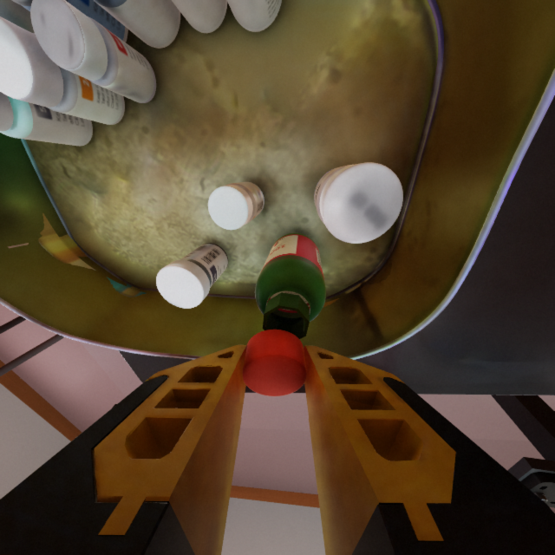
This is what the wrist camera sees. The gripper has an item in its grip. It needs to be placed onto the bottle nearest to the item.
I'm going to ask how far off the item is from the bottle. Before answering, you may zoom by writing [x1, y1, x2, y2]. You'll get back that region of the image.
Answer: [230, 280, 350, 400]
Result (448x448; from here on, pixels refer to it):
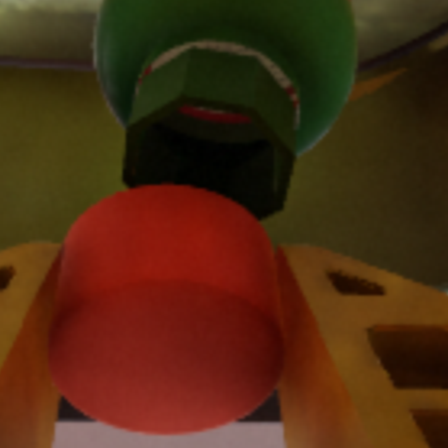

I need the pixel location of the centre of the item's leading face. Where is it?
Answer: (167, 261)

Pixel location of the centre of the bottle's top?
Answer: (205, 169)

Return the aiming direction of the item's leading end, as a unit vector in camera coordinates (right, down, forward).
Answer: [0.00, -0.48, 0.88]

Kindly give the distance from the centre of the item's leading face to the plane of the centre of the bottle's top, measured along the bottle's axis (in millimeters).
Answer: 3

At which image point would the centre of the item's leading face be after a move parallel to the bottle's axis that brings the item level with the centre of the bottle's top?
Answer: (170, 246)

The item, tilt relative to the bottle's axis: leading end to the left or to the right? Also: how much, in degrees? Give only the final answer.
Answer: 7.1° left

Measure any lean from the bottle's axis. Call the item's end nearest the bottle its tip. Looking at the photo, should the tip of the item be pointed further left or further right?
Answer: It should be pointed further right.

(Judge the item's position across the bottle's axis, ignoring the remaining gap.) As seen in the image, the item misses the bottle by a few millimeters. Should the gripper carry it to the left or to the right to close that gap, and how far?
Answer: To the right, 3 mm

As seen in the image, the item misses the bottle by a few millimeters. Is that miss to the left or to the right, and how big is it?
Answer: To the left, 3 mm

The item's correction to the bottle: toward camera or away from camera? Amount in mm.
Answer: Toward camera, 14 mm.

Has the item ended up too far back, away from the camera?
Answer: Yes
